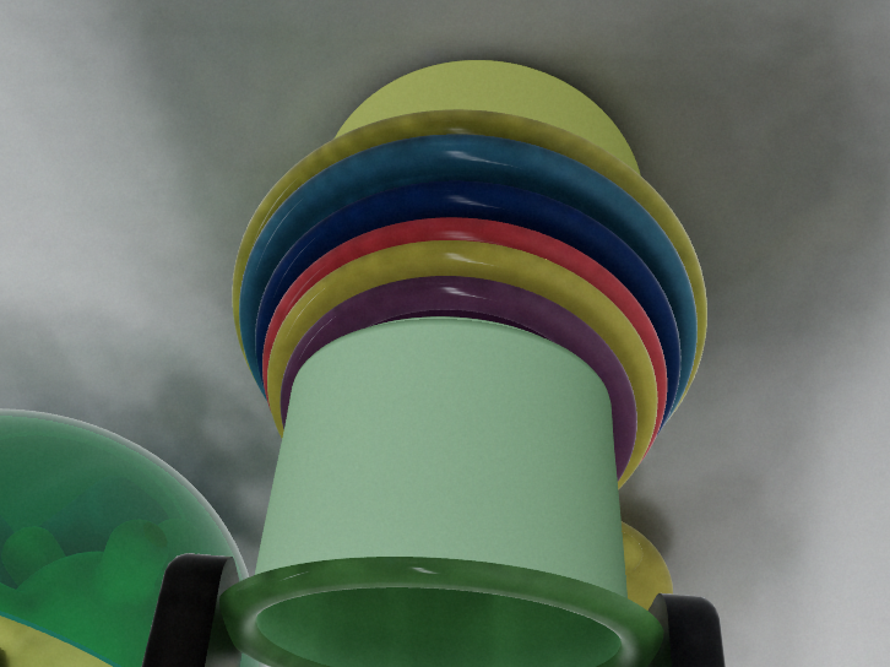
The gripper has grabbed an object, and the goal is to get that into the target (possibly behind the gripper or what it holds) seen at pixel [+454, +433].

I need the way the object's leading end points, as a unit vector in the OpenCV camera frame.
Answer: [0.06, -0.86, 0.51]
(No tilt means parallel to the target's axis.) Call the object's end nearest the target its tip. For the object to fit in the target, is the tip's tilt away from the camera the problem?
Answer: No
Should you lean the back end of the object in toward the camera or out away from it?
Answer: toward
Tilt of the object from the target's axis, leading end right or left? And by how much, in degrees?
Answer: left, 4°
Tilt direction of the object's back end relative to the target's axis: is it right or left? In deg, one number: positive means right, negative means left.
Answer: 4
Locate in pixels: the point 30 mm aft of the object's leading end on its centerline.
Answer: (439, 599)
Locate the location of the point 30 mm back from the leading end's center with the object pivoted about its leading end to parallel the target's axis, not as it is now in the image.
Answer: (429, 556)
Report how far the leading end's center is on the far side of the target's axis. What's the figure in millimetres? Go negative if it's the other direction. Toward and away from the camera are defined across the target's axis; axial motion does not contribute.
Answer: -20.0
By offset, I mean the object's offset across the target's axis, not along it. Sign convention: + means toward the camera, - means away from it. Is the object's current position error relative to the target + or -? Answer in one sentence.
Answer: The error is +.
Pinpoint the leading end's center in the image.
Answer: (451, 393)
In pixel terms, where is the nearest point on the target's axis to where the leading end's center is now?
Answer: (447, 492)
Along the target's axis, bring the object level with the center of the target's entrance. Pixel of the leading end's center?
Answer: (458, 336)
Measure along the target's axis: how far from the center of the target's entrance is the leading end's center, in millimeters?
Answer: 13.5 mm
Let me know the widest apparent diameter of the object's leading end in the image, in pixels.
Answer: 302 px
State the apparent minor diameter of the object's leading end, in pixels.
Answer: 149 px
